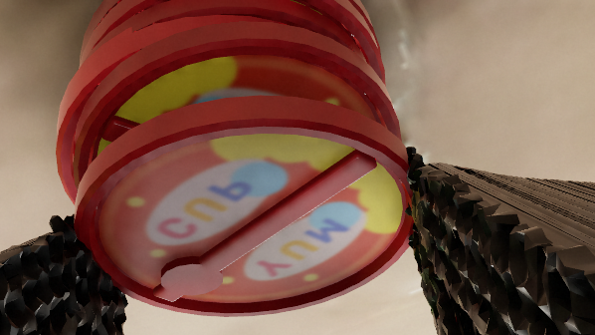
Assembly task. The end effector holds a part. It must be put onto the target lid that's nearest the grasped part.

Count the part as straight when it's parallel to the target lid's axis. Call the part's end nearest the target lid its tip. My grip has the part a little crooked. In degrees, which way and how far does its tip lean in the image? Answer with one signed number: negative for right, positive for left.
-3°
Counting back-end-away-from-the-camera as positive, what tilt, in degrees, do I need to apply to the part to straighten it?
-6 degrees
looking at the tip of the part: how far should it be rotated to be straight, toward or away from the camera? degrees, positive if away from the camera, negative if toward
+6°
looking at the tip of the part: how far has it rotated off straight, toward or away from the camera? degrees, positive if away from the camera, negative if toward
-6°
